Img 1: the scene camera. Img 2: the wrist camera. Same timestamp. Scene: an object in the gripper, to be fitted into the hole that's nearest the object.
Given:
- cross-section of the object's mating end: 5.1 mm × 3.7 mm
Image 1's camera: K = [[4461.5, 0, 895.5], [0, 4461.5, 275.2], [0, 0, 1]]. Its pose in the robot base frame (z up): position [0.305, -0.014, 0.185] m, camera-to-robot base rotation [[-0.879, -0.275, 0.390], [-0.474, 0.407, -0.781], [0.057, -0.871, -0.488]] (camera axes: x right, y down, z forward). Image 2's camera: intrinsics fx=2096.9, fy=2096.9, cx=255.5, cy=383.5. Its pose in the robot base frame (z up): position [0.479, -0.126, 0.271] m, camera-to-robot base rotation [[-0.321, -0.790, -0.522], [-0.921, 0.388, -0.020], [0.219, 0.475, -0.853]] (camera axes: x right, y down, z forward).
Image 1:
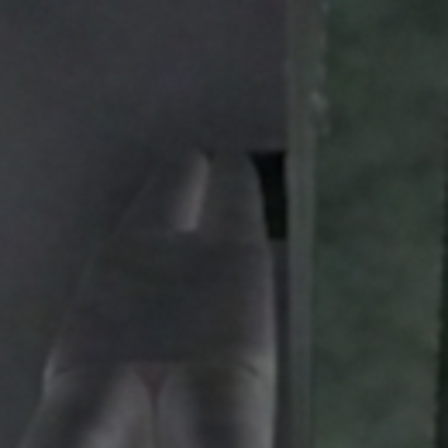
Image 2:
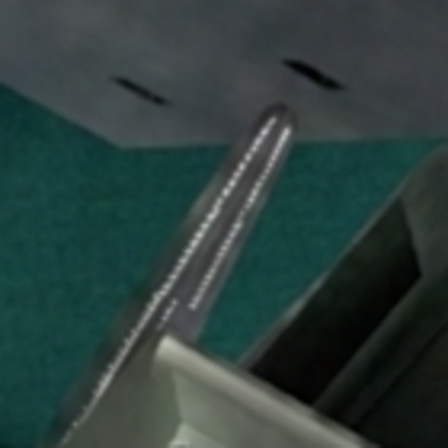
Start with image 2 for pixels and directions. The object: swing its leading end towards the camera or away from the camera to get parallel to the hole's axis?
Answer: away
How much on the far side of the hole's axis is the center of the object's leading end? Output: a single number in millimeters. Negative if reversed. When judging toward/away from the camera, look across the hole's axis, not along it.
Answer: -2.0
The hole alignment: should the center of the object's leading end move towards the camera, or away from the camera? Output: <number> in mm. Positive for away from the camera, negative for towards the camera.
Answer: 2.0
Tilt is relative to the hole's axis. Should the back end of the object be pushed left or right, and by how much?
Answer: Right, 7.0°
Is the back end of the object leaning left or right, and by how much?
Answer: Left, 7.0°
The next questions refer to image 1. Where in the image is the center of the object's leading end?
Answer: (210, 172)
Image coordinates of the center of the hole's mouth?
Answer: (251, 204)
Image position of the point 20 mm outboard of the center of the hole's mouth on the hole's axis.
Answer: (258, 230)
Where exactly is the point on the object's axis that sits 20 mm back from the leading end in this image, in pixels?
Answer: (182, 293)
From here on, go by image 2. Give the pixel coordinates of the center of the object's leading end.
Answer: (287, 107)
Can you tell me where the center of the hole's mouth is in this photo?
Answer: (312, 74)
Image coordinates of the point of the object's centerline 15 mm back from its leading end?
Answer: (201, 252)
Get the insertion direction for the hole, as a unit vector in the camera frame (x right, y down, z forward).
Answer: [0.40, -0.91, 0.10]
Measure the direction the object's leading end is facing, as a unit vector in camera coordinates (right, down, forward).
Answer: [0.51, -0.86, -0.03]
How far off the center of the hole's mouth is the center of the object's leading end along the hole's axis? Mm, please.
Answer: 4.1 mm
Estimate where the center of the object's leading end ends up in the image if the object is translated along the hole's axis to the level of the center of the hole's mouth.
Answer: (306, 65)
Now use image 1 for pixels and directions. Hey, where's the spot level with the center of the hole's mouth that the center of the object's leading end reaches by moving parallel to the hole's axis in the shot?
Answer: (210, 167)
